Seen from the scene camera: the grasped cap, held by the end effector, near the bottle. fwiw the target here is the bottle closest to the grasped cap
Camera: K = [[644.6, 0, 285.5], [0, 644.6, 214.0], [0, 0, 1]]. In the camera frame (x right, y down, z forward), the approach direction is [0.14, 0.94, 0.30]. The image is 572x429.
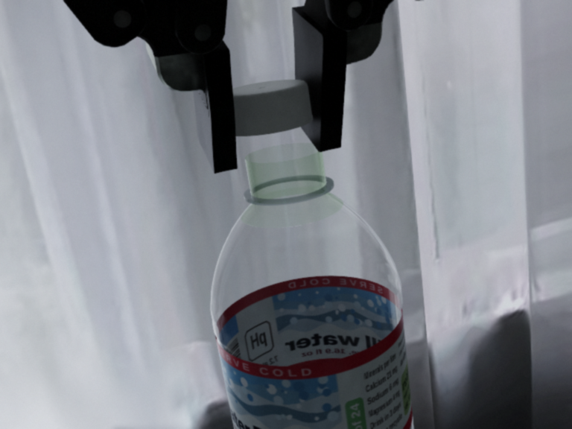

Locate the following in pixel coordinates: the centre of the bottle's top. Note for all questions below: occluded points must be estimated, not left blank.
(288, 186)
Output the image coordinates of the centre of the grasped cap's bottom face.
(267, 124)
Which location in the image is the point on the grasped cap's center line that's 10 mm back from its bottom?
(262, 91)
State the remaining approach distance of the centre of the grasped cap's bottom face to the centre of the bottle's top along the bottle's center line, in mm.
20 mm
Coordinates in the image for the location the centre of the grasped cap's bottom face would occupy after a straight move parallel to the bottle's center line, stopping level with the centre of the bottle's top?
(277, 189)
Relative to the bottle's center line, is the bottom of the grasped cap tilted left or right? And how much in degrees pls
0°
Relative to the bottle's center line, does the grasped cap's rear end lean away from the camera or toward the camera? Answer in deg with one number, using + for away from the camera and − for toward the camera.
-1
